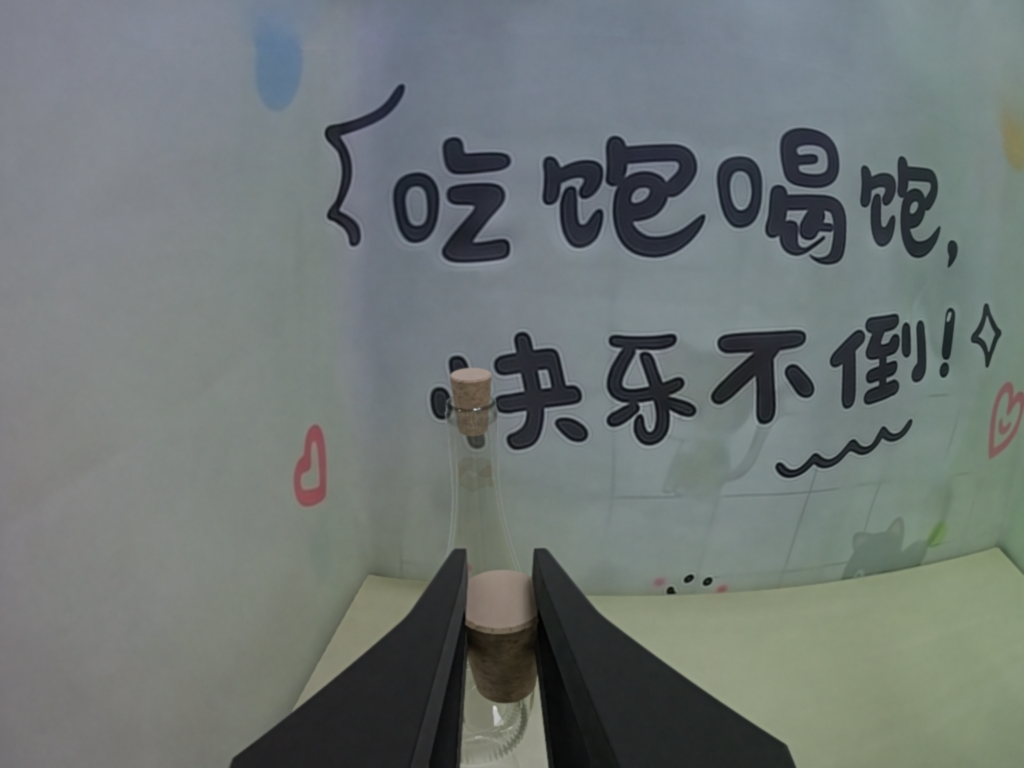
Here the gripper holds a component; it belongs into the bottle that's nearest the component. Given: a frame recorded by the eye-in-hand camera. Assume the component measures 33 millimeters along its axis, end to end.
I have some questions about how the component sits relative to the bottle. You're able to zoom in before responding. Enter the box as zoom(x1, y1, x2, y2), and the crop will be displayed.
zoom(370, 508, 630, 768)
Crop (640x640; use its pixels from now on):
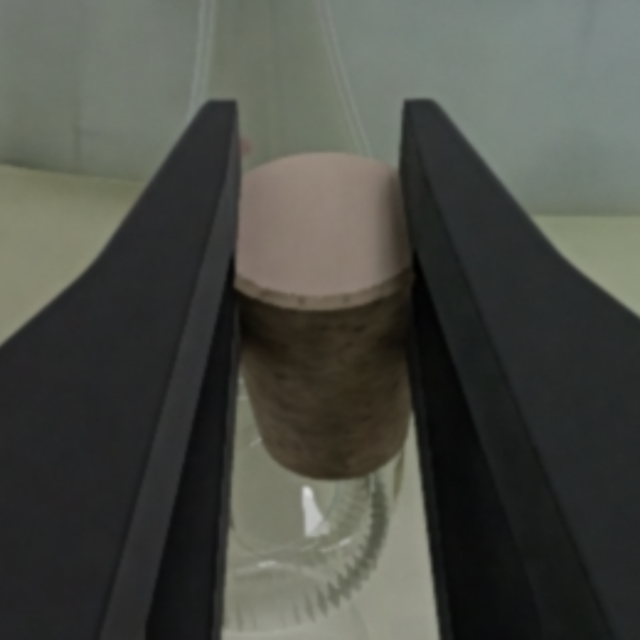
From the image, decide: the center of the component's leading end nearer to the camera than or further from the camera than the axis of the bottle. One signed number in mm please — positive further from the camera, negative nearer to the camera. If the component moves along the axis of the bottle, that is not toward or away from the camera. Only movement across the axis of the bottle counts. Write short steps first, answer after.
Leading end at [334, 428], bottle at [244, 469]
Gap along the axis ≈ 1.4 mm
Pushed straight in, it lands at [334, 434]
Its miss has a component of 27.2 px further from the camera
Scale that way ≈ 7.07 px/mm
Offset = 27.2 / 7.07 = 3.8 mm
=> 3.8
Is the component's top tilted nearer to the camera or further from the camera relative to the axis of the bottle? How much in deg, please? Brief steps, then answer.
If it were straight, the component would be seen about 33° from end-on
It's seen about 38° from end-on
Its top leans 38 - 33 = 5° further from the camera, so its leading end points nearer to the camera
=> 5° further
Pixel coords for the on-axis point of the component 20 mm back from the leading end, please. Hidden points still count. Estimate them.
[326, 313]
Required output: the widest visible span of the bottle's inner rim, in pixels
200
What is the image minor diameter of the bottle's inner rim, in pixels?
157
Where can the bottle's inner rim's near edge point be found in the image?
[250, 551]
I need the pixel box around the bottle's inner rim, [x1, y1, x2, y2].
[144, 393, 344, 551]
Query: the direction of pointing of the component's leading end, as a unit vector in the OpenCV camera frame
[0.03, 0.96, 0.26]
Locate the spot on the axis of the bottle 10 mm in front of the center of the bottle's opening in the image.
[236, 422]
